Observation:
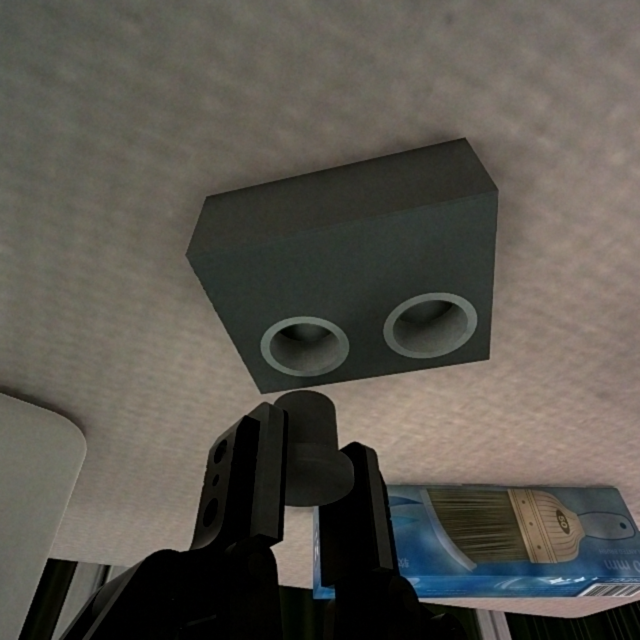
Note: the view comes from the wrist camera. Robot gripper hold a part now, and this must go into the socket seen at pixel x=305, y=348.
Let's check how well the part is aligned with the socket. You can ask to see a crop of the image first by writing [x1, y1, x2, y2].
[180, 230, 440, 490]
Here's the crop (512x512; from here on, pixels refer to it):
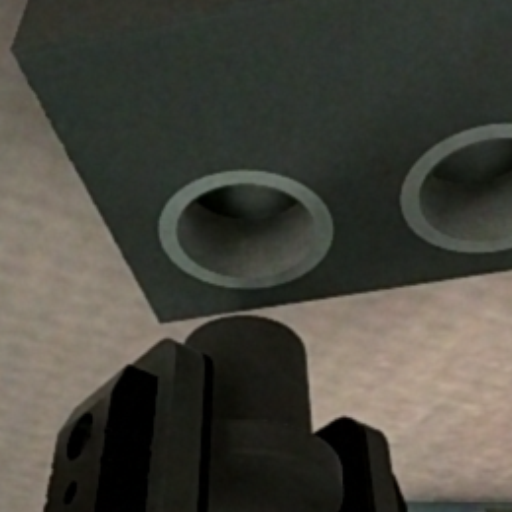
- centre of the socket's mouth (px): [246, 233]
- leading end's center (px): [243, 348]
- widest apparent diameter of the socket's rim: 140 px
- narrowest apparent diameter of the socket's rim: 94 px
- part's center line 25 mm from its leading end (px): [241, 488]
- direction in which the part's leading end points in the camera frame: [-0.01, -0.69, 0.72]
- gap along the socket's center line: 12.4 mm
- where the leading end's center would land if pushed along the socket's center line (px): [244, 291]
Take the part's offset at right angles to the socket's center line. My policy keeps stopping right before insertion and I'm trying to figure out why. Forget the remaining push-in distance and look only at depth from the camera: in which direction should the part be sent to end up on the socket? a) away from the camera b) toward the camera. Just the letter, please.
b
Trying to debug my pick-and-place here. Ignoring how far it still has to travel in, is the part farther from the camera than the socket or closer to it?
Farther
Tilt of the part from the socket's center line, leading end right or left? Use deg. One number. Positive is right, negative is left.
-0.2
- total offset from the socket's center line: 15.5 mm
